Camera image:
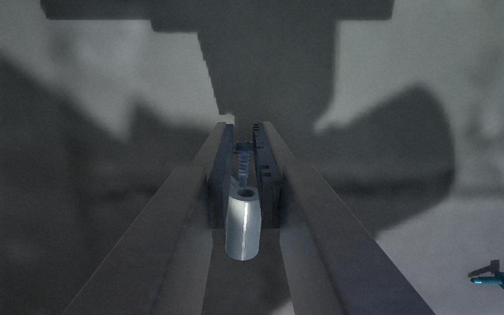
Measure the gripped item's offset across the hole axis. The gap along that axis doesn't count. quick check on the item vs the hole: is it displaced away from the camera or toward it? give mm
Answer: away from the camera, 3.8 mm
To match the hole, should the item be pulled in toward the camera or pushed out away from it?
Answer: Pulled in
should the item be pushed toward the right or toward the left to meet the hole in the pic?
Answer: toward the right
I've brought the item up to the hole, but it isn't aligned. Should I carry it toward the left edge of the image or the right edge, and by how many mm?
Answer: The right edge, 1.7 mm
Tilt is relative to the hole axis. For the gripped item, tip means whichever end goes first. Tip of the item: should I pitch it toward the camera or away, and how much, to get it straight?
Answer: Away, 8.8°
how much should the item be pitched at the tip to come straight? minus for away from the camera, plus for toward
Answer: -8.8°
